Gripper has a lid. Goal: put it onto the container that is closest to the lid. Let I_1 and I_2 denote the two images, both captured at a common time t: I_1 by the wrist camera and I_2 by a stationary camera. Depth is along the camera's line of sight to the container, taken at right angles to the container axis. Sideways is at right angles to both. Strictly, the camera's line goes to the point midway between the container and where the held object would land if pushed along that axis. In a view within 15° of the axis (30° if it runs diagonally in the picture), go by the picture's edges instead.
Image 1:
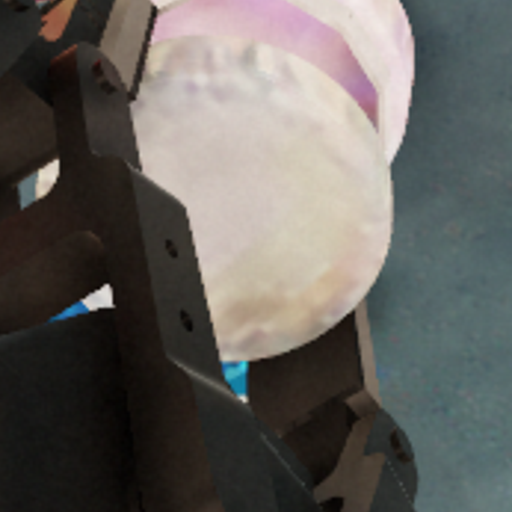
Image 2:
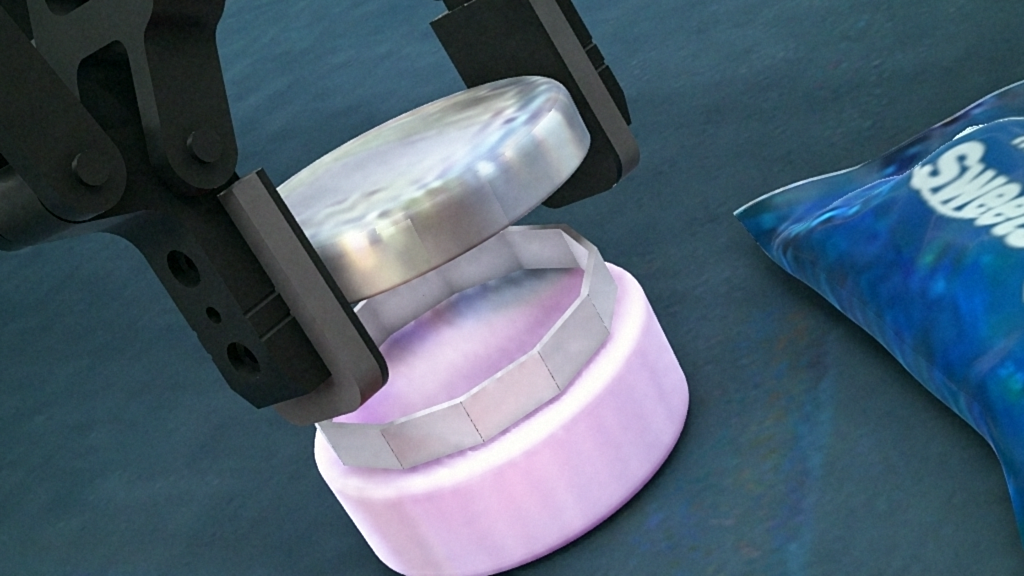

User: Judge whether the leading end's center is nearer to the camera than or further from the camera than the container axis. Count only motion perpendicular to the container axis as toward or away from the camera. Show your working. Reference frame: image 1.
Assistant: Image 1: leading end at [218, 186], container at [247, 115]
Image 2: leading end at [418, 221], container at [446, 322]
Let g be the gap along the axis, d the offset away from image 1's camera, and s the offset to the right in image 1
s ≈ 1.1 mm
In image 1 it looks 13.1 mm out along the axis: 0.54 g + 0.84 d = 13.1
In image 2 it looks 16.0 mm out along the axis: 0.91 g - 0.15 d + 0.4 s = 16.0
Solving: g = 17.8 mm, d = 4.2 mm
So: Further

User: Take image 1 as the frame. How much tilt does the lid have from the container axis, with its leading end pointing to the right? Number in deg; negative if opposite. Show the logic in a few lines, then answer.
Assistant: Leading end at [218, 186]
10 mm back along its center line: [209, 223]
If it were straight, that would be at [201, 220]
The difference has a component of 9.0 px to the right
At about 6.02 px/mm, that's 9.0 / 6.02 = 1.5 mm
Its back end leans asin(1.5 / 10) = 9° that way, so its leading end points to the left
So: -9
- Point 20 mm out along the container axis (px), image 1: [218, 172]
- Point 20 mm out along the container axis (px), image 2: [389, 223]
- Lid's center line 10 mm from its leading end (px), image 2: [390, 166]
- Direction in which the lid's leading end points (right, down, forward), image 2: [0.44, 0.85, 0.29]
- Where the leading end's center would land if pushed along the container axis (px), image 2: [470, 310]
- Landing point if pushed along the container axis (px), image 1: [244, 135]

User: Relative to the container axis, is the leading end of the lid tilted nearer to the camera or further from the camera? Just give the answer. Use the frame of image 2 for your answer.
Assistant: Nearer

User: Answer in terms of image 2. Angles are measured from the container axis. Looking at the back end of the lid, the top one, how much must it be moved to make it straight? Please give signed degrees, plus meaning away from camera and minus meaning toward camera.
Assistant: -8°
